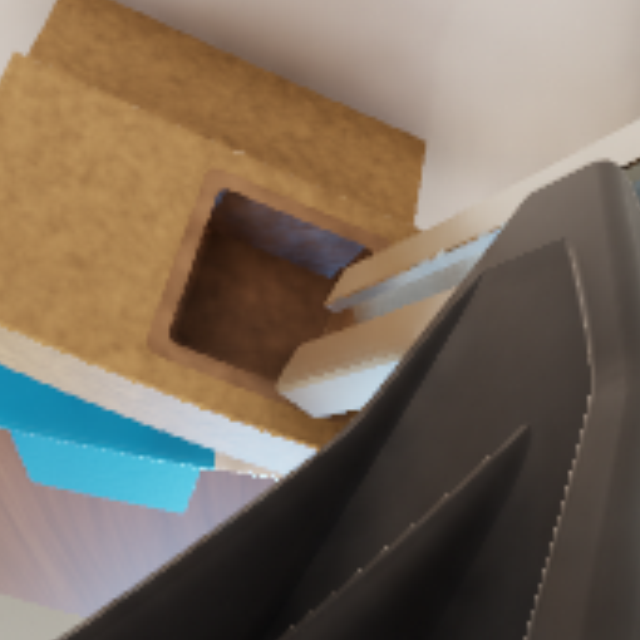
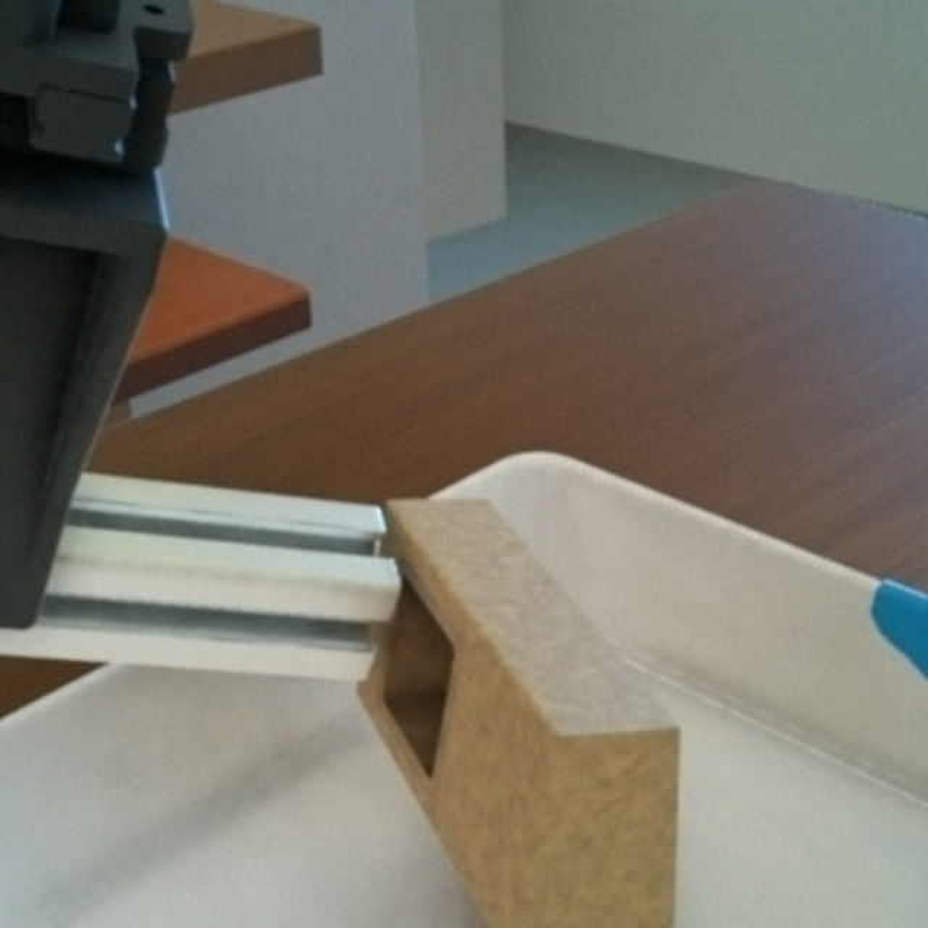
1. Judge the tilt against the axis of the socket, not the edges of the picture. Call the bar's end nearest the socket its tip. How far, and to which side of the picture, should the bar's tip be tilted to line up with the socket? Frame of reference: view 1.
3.0° to the right
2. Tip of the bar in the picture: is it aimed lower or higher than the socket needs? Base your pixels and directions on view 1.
higher
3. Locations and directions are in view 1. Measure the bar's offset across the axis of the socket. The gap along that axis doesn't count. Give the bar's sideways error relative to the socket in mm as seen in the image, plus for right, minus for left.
+12 mm
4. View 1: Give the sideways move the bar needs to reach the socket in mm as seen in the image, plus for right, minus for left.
-12 mm
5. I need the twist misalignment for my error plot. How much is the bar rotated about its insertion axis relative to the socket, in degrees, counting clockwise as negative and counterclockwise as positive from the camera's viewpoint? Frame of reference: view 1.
-13.5°
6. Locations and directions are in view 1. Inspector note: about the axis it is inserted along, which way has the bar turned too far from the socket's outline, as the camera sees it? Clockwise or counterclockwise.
clockwise
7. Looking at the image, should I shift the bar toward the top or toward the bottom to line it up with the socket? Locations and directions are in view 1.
Shift it toward the top of the image.
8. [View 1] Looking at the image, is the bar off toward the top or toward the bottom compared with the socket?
It's off toward the bottom of the image.
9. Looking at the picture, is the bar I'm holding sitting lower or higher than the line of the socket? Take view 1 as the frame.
lower
